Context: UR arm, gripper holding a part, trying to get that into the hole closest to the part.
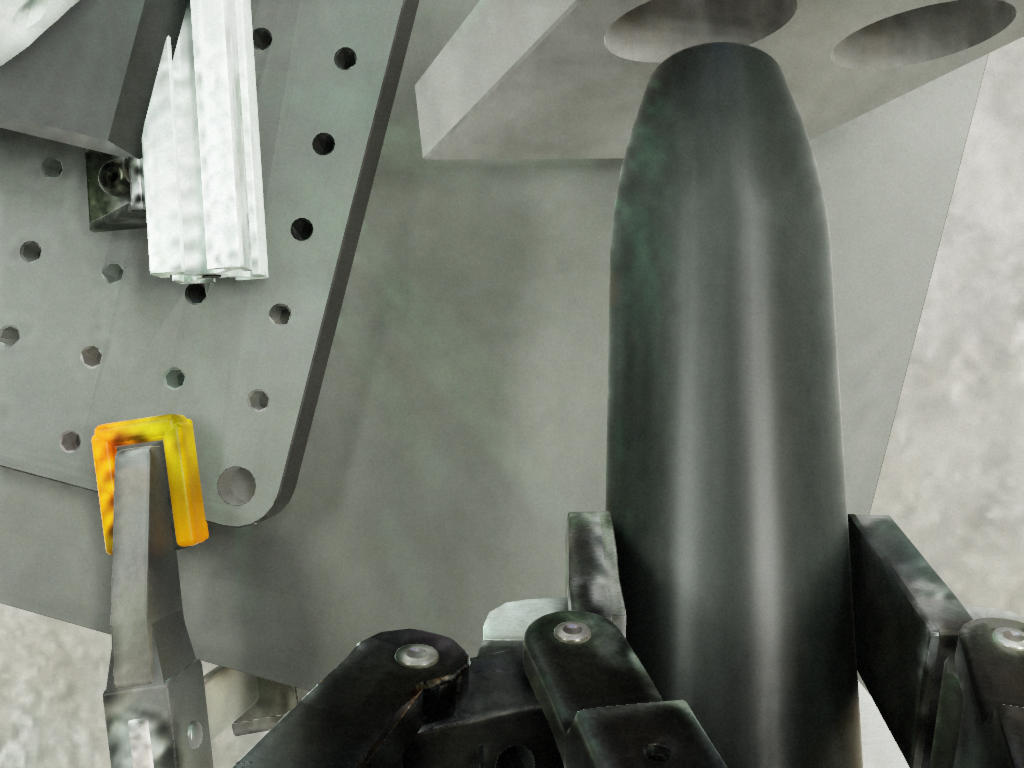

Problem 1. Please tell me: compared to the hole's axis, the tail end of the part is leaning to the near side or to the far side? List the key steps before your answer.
If it were straight, the part would be seen about 72° from end-on
It's seen about 56° from end-on
Its tail end leans 72 - 56 = 16° to the near side, so its leading end points to the far side
=> near side
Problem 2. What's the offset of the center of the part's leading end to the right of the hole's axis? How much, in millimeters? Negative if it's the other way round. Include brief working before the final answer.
Leading end at (714, 77), hole at (699, 25)
Gap along the axis ≈ 8.5 mm
Pushed straight in, it lands at (708, 33)
Its miss has a component of 8.5 px right
Scale that way ≈ 5.45 px/mm
Offset = 8.5 / 5.45 = 1.6 mm
=> 1.6
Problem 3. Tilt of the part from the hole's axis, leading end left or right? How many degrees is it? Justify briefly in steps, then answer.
Leading end at (714, 77)
50 mm back along its center line: (719, 322)
If it were straight, that would be at (746, 337)
The difference has a component of 24.4 px left
At about 5.63 px/mm, that's 24.4 / 5.63 = 4.3 mm
Its tail end leans asin(4.3 / 50) = 5° that way, so its leading end points right
=> right, 5°
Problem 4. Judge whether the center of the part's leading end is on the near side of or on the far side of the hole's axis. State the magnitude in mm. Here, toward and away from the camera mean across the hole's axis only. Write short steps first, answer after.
Leading end at (714, 77), hole at (699, 25)
Gap along the axis ≈ 8.5 mm
Pushed straight in, it lands at (708, 33)
Its miss has a component of 9.6 px to the far side
Scale that way ≈ 1.92 px/mm
Offset = 9.6 / 1.92 = 5.0 mm
=> far side, 5.0 mm
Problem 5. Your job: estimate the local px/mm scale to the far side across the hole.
2.0
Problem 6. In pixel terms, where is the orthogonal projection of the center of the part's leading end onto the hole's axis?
(704, 70)
